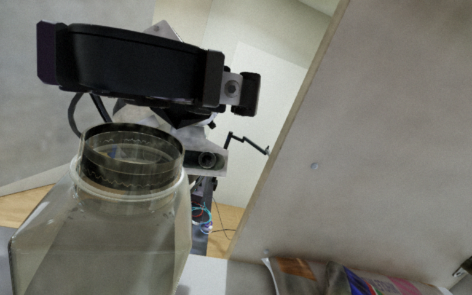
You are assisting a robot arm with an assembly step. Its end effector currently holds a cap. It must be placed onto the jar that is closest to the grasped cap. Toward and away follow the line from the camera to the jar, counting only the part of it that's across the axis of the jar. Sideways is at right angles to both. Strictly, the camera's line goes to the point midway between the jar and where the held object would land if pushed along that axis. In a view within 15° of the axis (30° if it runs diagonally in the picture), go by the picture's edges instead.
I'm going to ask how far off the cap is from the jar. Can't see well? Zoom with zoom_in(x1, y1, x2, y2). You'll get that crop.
zoom_in(40, 0, 280, 240)
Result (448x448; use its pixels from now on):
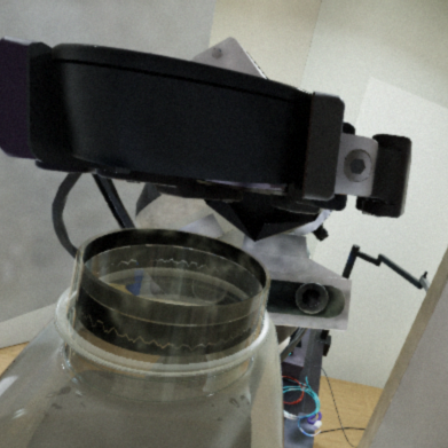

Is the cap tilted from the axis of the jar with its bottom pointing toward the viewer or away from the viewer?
Toward

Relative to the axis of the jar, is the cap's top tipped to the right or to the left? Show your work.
Bottom at (205, 163)
10 mm back along its center line: (205, 120)
If it were straight, that would be at (212, 122)
The difference has a component of 7.6 px to the left
At about 4.69 px/mm, that's 7.6 / 4.69 = 1.6 mm
Its top leans asin(1.6 / 10) = 9° that way, so its bottom points to the right
So: Left

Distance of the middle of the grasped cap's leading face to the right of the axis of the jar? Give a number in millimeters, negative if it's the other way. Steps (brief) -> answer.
Bottom at (205, 163), jar at (184, 262)
Gap along the axis ≈ 29.0 mm
Pushed straight on, it lands at (186, 266)
Its miss has a component of 2.3 px to the right
Scale that way ≈ 3.98 px/mm
Offset = 2.3 / 3.98 = 0.6 mm
So: 0.6

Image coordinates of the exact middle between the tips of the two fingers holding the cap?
(172, 119)

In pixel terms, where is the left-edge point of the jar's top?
(78, 245)

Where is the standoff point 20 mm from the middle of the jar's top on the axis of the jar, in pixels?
(196, 194)

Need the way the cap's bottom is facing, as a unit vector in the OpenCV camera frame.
[-0.15, 0.93, 0.33]

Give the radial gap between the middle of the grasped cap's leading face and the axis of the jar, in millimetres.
2.8
